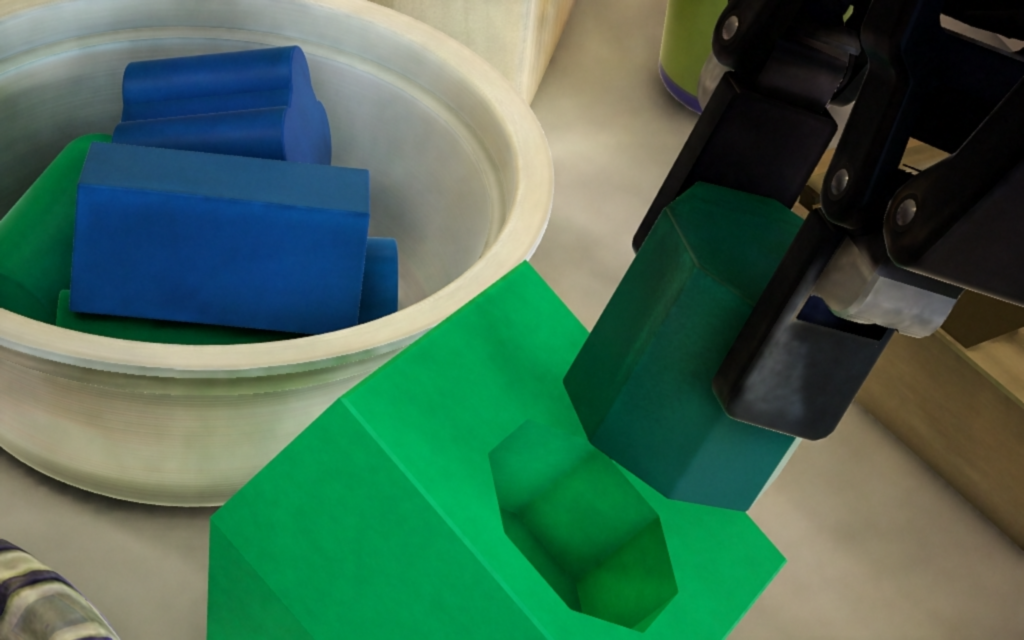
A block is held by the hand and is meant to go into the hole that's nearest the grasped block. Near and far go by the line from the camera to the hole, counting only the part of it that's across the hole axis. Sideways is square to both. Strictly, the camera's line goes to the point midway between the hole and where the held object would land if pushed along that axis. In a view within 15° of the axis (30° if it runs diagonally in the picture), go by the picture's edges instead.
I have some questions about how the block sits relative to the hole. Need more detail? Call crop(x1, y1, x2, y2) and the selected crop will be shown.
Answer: crop(270, 10, 900, 640)
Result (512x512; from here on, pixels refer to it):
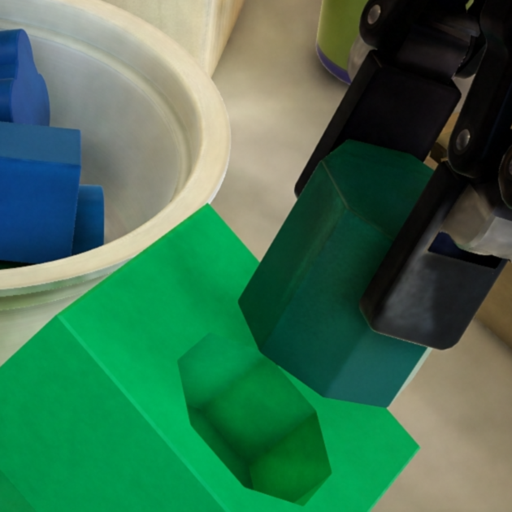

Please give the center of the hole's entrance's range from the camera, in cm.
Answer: 44.4 cm

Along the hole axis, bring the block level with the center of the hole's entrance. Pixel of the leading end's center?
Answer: (266, 389)

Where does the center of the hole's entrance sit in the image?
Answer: (255, 417)

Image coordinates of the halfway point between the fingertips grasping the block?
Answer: (361, 276)

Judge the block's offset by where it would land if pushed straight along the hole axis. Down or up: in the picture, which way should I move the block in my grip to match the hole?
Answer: down

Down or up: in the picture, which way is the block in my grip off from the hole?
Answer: up

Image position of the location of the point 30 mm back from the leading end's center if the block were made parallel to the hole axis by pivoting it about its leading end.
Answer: (421, 261)

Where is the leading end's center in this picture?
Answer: (324, 341)

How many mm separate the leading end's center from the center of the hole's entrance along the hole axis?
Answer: 18.9 mm

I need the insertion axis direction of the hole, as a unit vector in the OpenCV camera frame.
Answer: [-0.63, 0.57, 0.52]

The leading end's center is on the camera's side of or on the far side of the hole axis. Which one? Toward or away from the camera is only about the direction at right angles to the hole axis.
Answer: Far side

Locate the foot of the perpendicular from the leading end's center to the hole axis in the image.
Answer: (314, 369)

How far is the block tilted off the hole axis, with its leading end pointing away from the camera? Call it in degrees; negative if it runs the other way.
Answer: 0.7

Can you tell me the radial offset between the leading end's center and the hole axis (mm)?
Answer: 11.0 mm
